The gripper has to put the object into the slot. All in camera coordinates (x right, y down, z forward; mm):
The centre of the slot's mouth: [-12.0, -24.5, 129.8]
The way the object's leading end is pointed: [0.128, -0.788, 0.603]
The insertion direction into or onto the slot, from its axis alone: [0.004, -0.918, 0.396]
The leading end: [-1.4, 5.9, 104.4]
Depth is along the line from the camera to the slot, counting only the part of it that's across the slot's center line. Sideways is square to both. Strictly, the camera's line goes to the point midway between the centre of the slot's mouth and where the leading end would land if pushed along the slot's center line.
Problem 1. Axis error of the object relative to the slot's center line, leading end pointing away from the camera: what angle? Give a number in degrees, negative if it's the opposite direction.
14

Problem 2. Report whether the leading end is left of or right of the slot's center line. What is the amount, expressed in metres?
Right, 0.0099 m

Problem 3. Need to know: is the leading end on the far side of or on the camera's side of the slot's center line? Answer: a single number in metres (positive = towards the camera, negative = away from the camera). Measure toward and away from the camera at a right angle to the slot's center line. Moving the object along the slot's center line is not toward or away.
0.0120

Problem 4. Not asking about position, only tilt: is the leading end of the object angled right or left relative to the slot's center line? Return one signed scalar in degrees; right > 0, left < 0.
8
